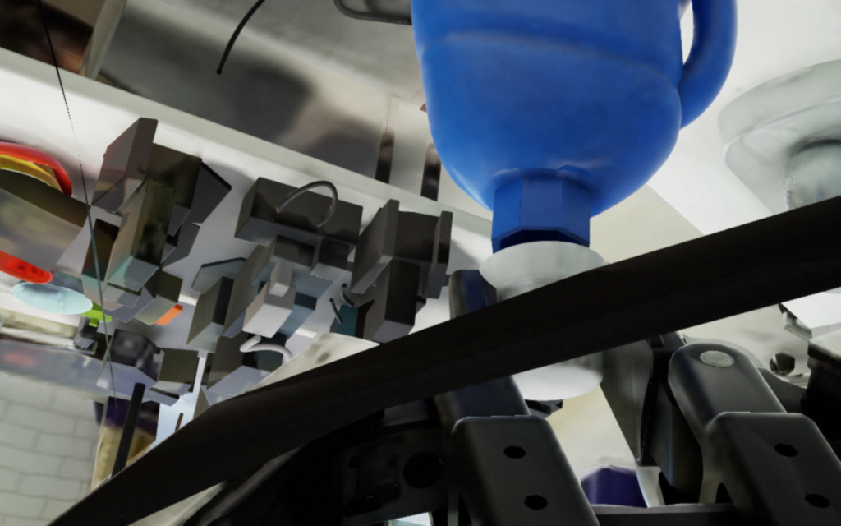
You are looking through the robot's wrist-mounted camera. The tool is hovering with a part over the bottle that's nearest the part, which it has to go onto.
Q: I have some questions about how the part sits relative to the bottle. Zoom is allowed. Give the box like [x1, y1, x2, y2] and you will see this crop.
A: [390, 190, 640, 440]
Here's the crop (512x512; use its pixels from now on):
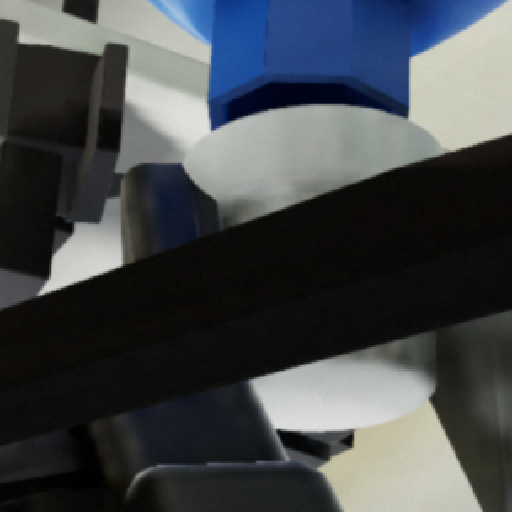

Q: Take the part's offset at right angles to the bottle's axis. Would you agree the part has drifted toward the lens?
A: No

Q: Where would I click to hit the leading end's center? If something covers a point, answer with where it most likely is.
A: (311, 165)

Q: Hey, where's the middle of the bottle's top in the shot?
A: (307, 124)

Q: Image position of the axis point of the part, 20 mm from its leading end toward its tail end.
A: (328, 362)

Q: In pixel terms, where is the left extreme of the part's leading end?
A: (178, 172)

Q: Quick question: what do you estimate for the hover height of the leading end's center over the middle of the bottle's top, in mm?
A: 3 mm

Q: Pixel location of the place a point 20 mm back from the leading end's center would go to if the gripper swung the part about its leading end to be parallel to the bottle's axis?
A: (303, 362)

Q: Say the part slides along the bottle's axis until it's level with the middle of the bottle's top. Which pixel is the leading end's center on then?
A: (312, 136)
